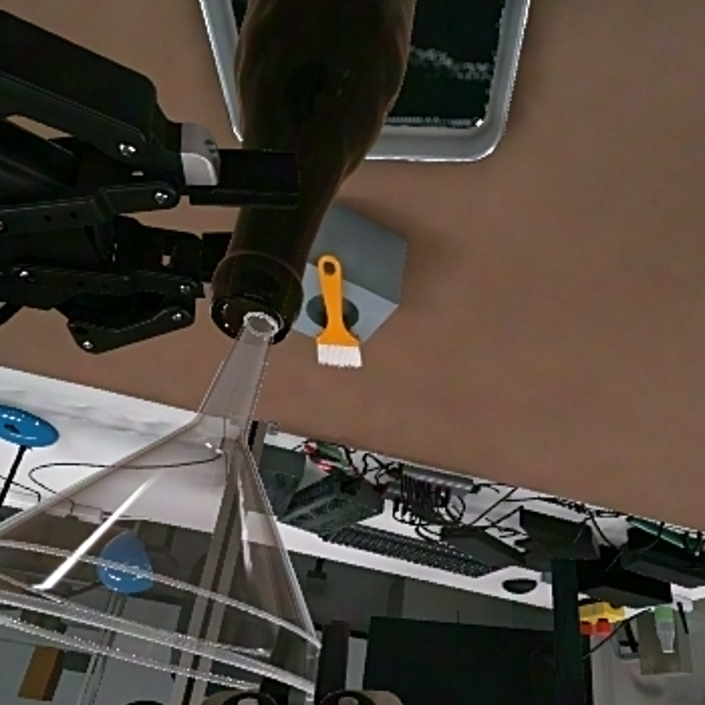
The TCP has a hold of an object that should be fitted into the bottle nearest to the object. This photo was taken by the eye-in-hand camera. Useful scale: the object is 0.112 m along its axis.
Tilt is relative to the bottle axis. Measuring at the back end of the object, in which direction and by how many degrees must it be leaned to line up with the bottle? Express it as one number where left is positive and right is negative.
-5°
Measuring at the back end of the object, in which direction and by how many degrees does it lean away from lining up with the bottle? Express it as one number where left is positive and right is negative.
+5°
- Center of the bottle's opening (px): (249, 321)
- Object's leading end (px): (261, 323)
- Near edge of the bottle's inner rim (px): (254, 304)
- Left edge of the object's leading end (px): (244, 316)
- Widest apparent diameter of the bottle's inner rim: 58 px
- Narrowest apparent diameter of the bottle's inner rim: 34 px
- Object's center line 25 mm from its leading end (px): (238, 380)
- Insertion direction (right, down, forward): [0.14, -0.88, 0.45]
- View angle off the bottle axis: 53°
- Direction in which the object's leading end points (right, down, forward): [0.22, -0.86, 0.46]
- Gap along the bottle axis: 1.7 mm
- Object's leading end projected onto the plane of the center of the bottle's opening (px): (262, 319)
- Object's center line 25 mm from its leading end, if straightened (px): (245, 382)
